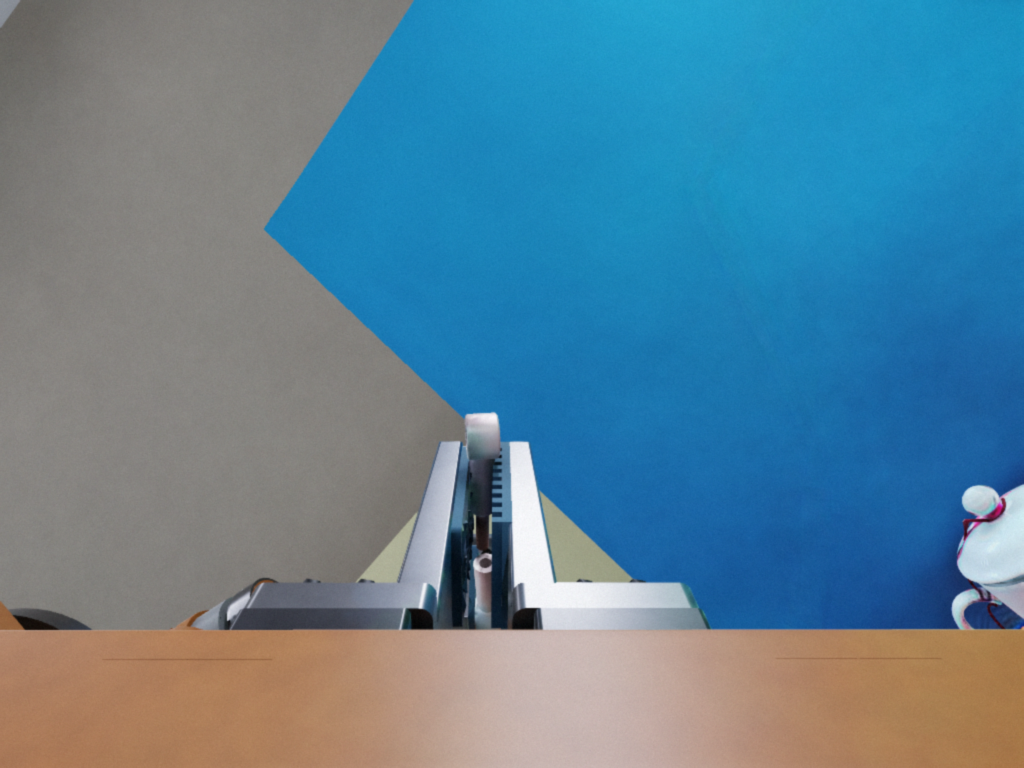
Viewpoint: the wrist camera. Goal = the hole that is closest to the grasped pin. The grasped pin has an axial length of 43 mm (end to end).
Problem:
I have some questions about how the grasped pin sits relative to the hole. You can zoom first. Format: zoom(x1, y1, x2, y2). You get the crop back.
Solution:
zoom(410, 420, 570, 580)
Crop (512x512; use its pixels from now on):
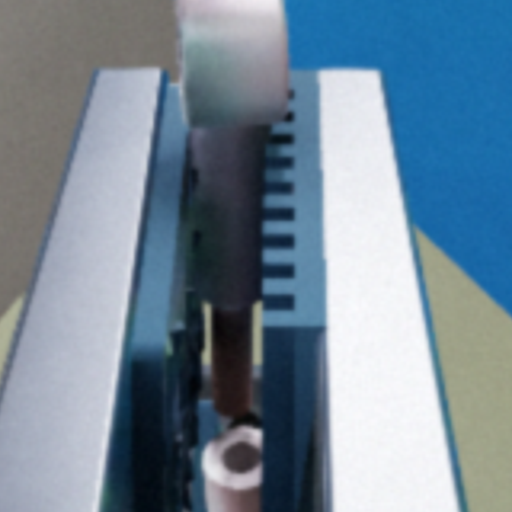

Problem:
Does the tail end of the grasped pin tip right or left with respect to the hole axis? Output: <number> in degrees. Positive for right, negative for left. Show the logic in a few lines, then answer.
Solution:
Leading end at (231, 404)
30 mm back along its center line: (231, 133)
If it were straight, that would be at (233, 142)
The difference has a component of 2.2 px left
At about 13.88 px/mm, that's 2.2 / 13.88 = 0.2 mm
Its tail end leans asin(0.2 / 30) = 0° that way
Answer: 0

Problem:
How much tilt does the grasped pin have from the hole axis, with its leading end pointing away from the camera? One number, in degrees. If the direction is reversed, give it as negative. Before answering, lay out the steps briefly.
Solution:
If it were straight, the grasped pin would be seen about 38° from end-on
It's seen about 40° from end-on
Its tail end leans 40 - 38 = 2° away from the camera, so its leading end points towards the camera
Answer: -2

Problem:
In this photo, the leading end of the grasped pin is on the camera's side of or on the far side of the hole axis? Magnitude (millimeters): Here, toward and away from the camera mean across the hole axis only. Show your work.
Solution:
Leading end at (231, 404), hole at (241, 458)
Gap along the axis ≈ 9.4 mm
Pushed straight in, it lands at (231, 475)
Its miss has a component of 16.8 px towards the camera
Scale that way ≈ 10.0 px/mm
Offset = 16.8 / 10.0 = 1.7 mm
Answer: 1.7 mm to the camera's side
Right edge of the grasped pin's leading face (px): (252, 404)
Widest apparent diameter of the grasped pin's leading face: 40 px
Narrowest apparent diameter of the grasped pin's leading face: 31 px
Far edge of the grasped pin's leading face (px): (232, 388)
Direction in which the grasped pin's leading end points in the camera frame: [-0.02, 0.80, 0.60]
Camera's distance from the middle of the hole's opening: 18.8 cm
